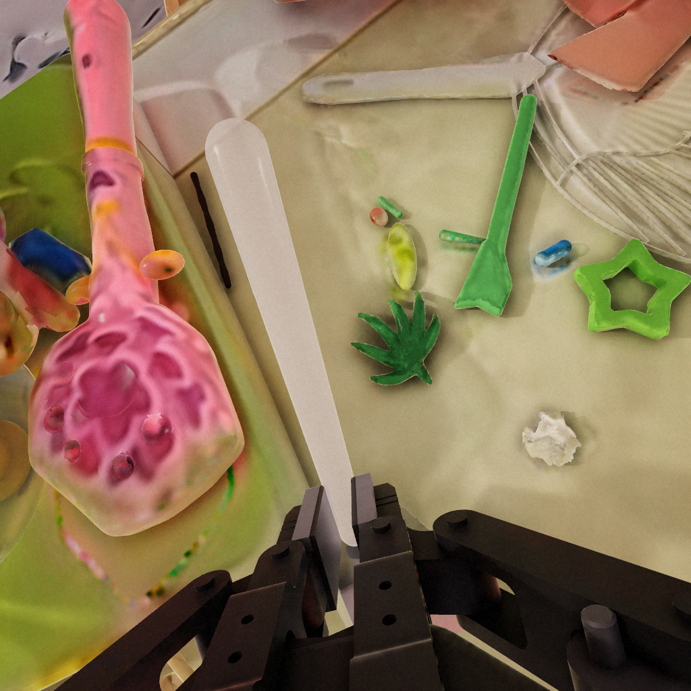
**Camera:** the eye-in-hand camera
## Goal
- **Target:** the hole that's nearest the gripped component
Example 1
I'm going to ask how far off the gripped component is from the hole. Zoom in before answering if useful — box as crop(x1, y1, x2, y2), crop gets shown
crop(290, 450, 440, 600)
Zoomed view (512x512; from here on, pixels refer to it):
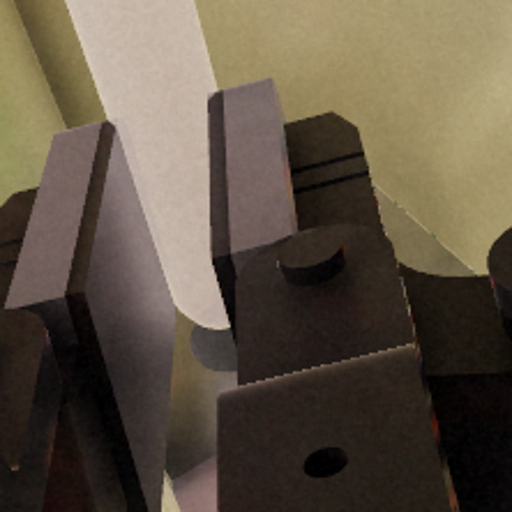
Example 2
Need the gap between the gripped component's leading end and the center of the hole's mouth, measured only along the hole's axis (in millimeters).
2.0
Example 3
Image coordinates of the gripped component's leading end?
(230, 317)
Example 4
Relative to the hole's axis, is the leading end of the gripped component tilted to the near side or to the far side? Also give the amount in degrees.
2 degrees to the near side
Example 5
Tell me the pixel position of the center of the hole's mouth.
(251, 324)
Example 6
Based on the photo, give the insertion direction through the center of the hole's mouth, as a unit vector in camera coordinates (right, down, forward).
[0.33, 0.92, 0.20]
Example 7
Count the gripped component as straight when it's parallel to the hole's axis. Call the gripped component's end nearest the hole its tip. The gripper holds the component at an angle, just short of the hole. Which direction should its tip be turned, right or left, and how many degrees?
Right, 4 degrees
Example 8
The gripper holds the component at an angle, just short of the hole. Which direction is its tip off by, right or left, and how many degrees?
Left, 4 degrees
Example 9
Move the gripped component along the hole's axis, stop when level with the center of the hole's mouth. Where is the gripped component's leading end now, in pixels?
(236, 334)
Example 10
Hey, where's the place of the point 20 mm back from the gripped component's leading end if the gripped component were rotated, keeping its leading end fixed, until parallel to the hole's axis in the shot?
(166, 150)
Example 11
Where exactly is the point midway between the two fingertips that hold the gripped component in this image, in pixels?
(191, 224)
